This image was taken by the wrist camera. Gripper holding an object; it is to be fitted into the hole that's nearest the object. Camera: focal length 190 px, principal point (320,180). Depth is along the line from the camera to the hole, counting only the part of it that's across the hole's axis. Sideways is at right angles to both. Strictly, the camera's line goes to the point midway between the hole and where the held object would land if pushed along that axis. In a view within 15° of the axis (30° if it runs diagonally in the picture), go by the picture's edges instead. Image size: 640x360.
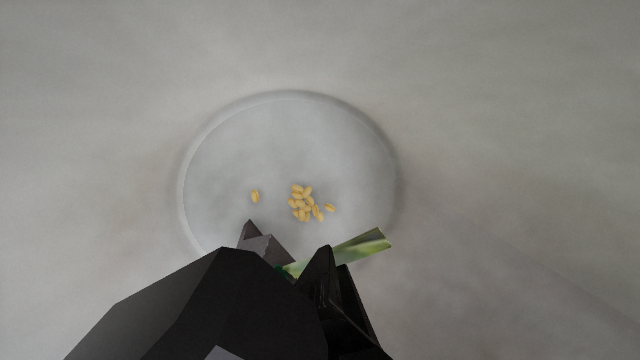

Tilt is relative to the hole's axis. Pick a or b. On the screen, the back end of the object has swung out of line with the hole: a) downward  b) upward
b

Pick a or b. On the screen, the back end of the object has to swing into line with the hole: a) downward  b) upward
a

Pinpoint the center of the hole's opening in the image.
(281,273)

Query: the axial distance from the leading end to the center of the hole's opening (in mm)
1 mm

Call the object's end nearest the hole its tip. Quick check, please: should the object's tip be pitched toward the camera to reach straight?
Yes

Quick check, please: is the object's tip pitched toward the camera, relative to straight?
No

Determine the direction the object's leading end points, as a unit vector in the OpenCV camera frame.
[-0.83, 0.45, 0.32]

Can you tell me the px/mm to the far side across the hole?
0.7

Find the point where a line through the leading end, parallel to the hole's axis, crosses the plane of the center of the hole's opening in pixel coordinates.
(287,271)

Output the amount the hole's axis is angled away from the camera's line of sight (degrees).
56°

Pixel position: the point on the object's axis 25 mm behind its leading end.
(311,262)

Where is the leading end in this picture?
(288,271)

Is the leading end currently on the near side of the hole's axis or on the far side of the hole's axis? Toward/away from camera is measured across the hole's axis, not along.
Far side
